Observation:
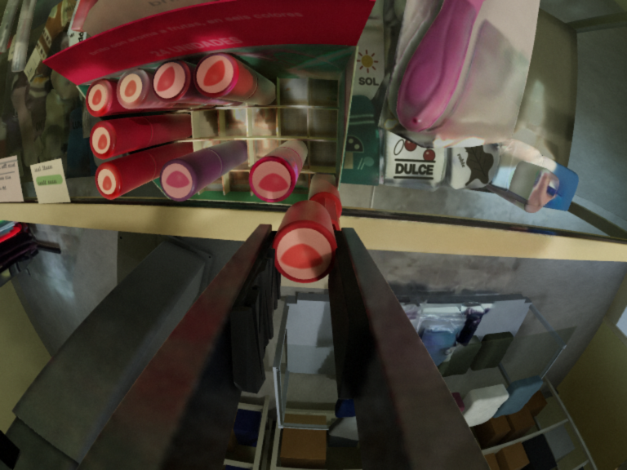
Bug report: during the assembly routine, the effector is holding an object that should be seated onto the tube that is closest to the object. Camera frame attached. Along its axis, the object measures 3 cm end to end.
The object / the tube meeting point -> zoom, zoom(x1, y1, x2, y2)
zoom(250, 160, 410, 320)
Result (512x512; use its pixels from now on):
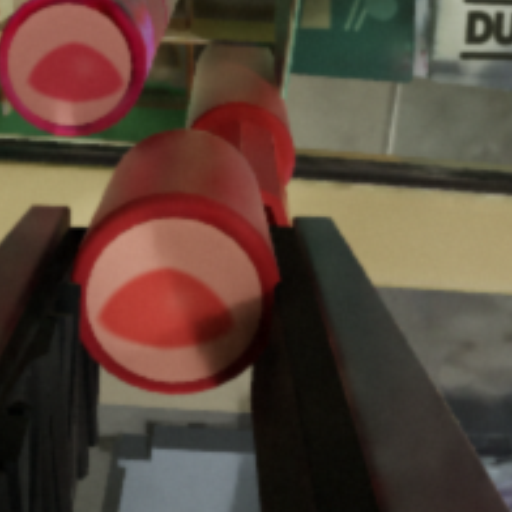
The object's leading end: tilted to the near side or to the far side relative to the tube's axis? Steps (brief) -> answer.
If it were straight, the object would be seen about 22° from end-on
It's seen about 15° from end-on
Its tail end leans 22 - 15 = 7° to the near side, so its leading end points to the far side
Answer: far side
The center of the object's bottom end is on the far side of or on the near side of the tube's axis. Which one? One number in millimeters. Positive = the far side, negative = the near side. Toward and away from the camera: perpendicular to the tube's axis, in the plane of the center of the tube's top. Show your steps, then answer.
Leading end at (183, 203), tube at (238, 232)
Gap along the axis ≈ 6.5 mm
Pushed straight on, it lands at (186, 183)
Its miss has a component of 46.7 px to the near side
Scale that way ≈ 7.83 px/mm
Offset = 46.7 / 7.83 = 6.0 mm
Answer: -6.0
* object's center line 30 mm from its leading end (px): (174, 302)
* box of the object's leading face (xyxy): [106, 127, 260, 276]
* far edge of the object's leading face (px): (180, 276)
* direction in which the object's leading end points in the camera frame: [0.00, -0.30, 0.96]
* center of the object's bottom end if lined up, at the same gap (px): (239, 255)
